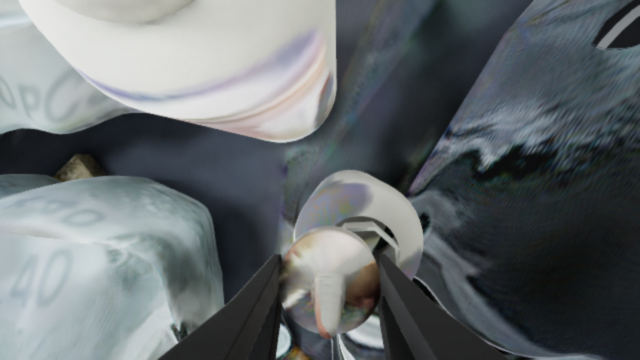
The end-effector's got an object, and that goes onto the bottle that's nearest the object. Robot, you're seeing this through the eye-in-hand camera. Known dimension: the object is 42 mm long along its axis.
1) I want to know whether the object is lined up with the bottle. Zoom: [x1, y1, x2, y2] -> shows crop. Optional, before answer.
[220, 110, 470, 360]
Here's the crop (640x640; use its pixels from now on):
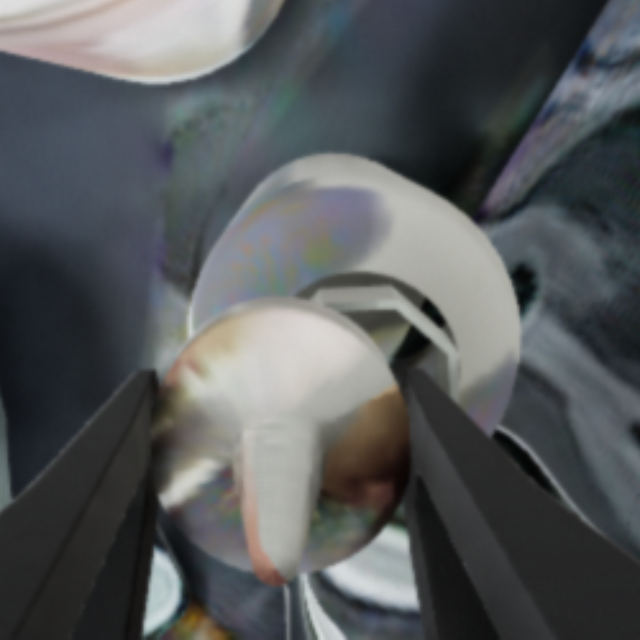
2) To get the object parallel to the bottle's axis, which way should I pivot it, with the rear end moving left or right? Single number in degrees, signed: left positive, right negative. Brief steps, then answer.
Leading end at [279, 412]
30 mm back along its center line: [277, 509]
If it were straight, that would be at [273, 516]
The difference has a component of 4.0 px right
At about 8.63 px/mm, that's 4.0 / 8.63 = 0.5 mm
Its rear end leans asin(0.5 / 30) = 1° that way, so its leading end points left
Final answer: +1
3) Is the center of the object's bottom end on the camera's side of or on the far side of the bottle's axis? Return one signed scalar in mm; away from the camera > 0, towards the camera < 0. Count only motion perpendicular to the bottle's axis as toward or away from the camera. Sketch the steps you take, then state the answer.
Leading end at [279, 412], bottle at [365, 392]
Gap along the axis ≈ 2.8 mm
Pushed straight on, it lands at [280, 405]
Its miss has a component of 6.4 px away from the camera
Scale that way ≈ 6.08 px/mm
Offset = 6.4 / 6.08 = 1.1 mm
Final answer: +1.1
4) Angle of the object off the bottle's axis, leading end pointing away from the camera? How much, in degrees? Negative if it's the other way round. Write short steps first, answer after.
Leading end at [279, 412]
30 mm back along its center line: [277, 509]
If it were straight, that would be at [273, 516]
The difference has a component of 6.9 px towards the camera
At about 8.32 px/mm, that's 6.9 / 8.32 = 0.8 mm
Its rear end leans asin(0.8 / 30) = 2° that way, so its leading end points away from the camera
Final answer: +2
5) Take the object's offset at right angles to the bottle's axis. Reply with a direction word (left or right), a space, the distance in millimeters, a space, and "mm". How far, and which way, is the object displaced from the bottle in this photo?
left 13.8 mm
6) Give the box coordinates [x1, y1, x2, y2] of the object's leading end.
[162, 295, 398, 526]
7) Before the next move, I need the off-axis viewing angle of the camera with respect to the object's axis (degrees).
21 degrees
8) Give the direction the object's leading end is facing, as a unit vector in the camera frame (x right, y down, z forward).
[0.04, -0.05, 1.00]
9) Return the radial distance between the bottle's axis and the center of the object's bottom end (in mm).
13.8 mm
